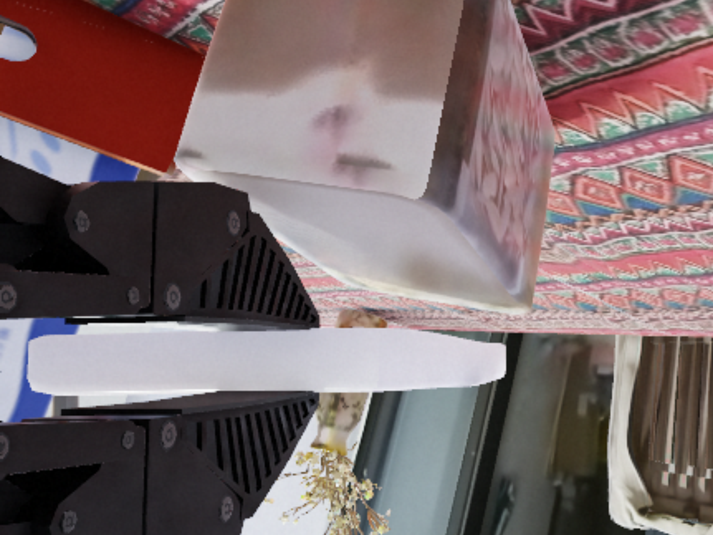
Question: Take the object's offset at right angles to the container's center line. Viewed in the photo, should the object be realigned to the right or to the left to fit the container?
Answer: Right

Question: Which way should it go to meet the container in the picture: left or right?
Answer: Right

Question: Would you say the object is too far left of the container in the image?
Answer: Yes

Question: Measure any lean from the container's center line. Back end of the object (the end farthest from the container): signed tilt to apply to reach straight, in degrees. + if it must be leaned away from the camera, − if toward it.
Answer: -5°

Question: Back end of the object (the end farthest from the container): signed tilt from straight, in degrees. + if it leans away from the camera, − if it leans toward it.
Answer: 5°

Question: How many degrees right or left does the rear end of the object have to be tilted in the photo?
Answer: 15° left.

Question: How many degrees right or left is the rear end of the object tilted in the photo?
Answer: 15° right.
